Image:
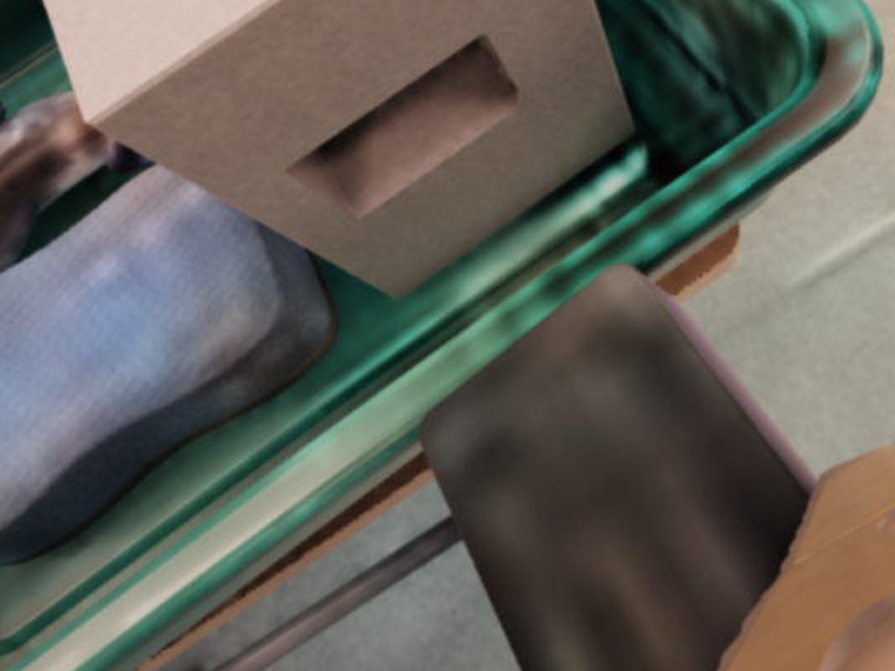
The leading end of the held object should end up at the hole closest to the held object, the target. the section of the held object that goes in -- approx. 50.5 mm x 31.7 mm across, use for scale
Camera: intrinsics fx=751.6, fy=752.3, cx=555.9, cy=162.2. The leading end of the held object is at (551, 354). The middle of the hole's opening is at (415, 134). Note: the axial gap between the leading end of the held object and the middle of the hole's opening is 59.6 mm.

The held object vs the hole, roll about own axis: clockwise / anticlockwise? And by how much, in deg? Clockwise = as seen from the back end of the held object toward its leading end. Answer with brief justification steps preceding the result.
Across its leading end, its midline runs from (459, 428) to (647, 278)
Matched to the hole, that would run from (449, 426) to (652, 284)
So it's rolled about 9° anticlockwise
Answer: 9 degrees anticlockwise

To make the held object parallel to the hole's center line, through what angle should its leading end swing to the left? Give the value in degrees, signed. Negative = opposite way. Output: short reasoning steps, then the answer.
Leading end at (551, 354)
50 mm back along its center line: (704, 612)
If it were straight, that would be at (710, 608)
The difference has a component of 7.6 px to the left
At about 6.3 px/mm, that's 7.6 / 6.3 = 1.2 mm
Its back end leans asin(1.2 / 50) = 1° that way, so its leading end points to the right
Answer: 1

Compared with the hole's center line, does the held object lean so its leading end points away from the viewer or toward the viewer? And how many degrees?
7 degrees away

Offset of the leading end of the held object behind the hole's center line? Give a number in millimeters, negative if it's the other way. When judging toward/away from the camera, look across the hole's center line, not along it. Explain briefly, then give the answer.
Leading end at (551, 354), hole at (415, 134)
Gap along the axis ≈ 59.6 mm
Pushed straight in, it lands at (417, 140)
Its miss has a component of 6.3 px away from the viewer
Scale that way ≈ 2.5 px/mm
Offset = 6.3 / 2.5 = 2.5 mm
Answer: 2.5

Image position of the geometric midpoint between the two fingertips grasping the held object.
(715, 625)

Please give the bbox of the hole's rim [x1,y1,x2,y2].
[283, 31, 526, 221]

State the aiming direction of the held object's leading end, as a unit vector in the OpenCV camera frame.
[-0.48, -0.67, 0.57]

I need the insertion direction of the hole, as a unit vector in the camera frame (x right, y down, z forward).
[-0.53, -0.72, 0.46]
